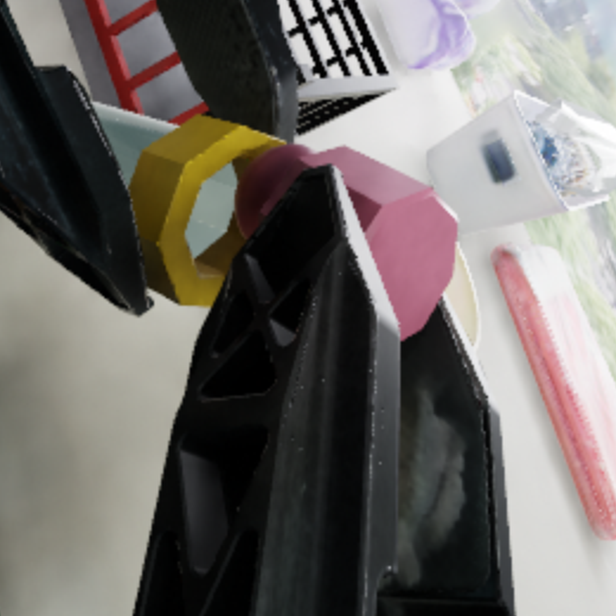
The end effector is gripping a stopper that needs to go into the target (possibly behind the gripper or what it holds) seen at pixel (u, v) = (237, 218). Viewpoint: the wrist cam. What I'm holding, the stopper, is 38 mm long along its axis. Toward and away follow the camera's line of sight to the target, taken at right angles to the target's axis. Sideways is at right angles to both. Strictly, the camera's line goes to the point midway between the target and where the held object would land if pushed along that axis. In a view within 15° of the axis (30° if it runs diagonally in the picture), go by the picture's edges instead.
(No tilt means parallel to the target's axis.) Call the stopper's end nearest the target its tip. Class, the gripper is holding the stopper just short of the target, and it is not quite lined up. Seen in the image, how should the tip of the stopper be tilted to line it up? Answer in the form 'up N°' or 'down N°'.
down 9°
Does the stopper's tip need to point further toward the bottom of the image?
Yes
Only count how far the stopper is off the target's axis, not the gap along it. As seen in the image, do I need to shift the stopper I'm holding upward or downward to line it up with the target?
downward
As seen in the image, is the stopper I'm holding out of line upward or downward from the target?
upward
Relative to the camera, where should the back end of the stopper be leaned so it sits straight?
Away from the camera
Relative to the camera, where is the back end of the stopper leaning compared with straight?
Toward the camera
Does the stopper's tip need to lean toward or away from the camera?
It needs to lean toward the camera.
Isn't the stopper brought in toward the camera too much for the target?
No
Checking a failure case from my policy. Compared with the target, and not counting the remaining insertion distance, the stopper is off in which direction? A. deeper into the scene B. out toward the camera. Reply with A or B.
A
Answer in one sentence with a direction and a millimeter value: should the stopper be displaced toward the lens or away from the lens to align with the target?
It should be displaced 3.3 mm toward the lens.
